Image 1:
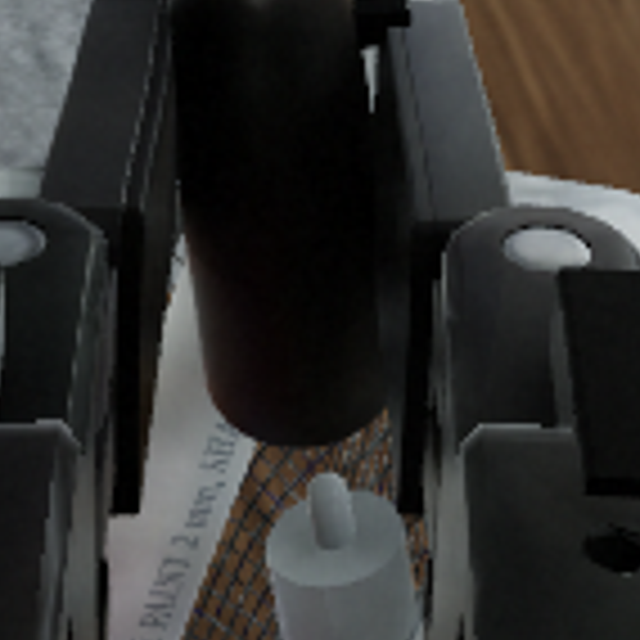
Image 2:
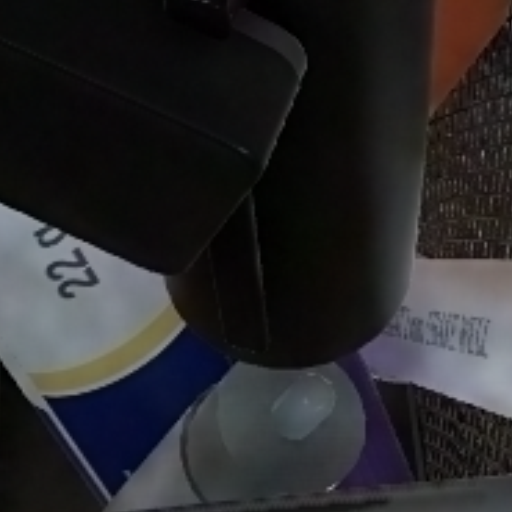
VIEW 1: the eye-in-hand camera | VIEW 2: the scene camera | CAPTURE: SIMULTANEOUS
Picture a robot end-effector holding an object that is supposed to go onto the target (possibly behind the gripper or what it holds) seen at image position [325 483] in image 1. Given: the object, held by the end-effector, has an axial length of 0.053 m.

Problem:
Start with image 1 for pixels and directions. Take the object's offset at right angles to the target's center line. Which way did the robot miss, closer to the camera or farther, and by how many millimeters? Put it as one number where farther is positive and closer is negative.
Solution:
-2.1 mm
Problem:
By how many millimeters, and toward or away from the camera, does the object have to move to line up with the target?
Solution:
2.1 mm away from the camera.
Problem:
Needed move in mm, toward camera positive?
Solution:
-2.1 mm
